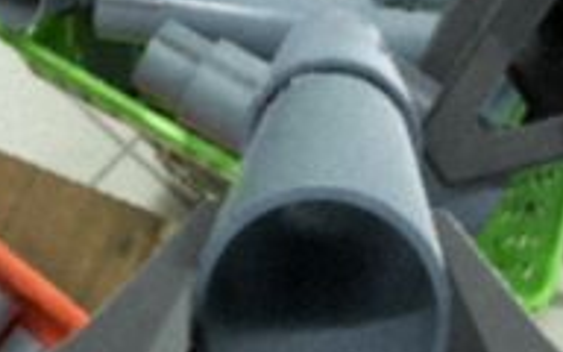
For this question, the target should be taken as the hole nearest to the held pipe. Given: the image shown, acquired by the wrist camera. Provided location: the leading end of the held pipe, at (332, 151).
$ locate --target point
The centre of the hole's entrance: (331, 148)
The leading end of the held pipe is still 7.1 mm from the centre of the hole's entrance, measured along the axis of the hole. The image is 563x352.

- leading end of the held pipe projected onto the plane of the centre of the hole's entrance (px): (332, 140)
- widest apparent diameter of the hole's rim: 160 px
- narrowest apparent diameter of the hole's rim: 157 px
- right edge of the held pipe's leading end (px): (410, 154)
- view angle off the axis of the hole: 17 deg
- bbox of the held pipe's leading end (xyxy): [254, 74, 409, 228]
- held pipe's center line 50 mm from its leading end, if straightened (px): (328, 278)

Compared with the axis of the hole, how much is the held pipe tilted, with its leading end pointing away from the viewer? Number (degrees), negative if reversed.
-1
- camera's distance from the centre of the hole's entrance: 14.9 cm

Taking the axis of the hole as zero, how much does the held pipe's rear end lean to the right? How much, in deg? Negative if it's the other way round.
-1

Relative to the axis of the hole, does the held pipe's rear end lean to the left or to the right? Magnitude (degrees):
left, 1 deg
